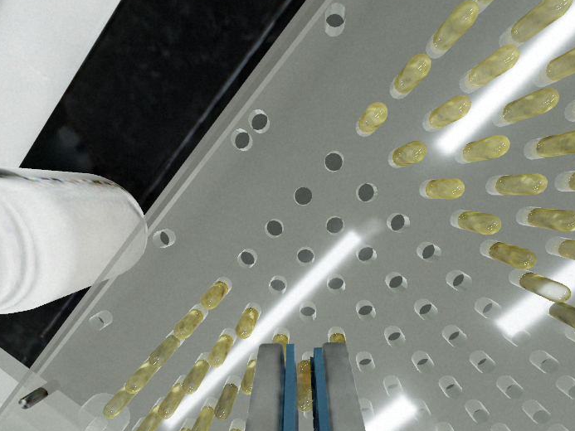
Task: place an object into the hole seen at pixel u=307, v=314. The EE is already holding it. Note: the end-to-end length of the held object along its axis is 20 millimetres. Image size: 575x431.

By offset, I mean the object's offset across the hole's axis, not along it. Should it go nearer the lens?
Yes
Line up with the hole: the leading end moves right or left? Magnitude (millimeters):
0.4 mm right
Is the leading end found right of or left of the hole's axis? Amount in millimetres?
0.4 mm left
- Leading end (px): (305, 364)
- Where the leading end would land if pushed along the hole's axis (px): (306, 335)
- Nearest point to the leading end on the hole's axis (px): (307, 340)
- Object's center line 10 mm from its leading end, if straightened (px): (304, 385)
